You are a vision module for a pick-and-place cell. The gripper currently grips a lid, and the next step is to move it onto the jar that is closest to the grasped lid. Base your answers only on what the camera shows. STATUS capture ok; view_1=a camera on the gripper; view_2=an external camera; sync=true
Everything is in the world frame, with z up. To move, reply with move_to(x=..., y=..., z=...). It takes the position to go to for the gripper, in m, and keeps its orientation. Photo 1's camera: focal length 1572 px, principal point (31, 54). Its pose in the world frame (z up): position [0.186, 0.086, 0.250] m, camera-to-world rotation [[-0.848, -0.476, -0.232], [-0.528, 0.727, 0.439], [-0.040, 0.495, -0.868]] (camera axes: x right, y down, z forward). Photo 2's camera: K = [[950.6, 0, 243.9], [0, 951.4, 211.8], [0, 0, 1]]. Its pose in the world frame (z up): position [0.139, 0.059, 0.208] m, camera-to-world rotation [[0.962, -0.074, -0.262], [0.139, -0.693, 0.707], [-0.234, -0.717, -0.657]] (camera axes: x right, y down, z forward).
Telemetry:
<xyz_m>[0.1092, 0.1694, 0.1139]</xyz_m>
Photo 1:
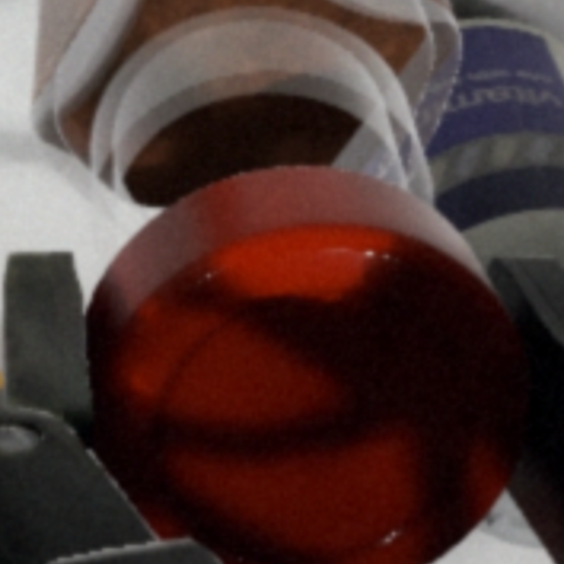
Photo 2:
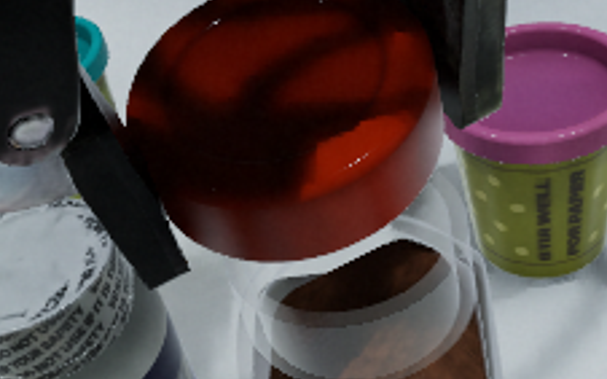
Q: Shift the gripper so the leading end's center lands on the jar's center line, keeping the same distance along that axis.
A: move_to(x=0.1143, y=0.1646, z=0.1139)

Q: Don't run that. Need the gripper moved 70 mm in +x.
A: move_to(x=0.1792, y=0.1694, z=0.1139)
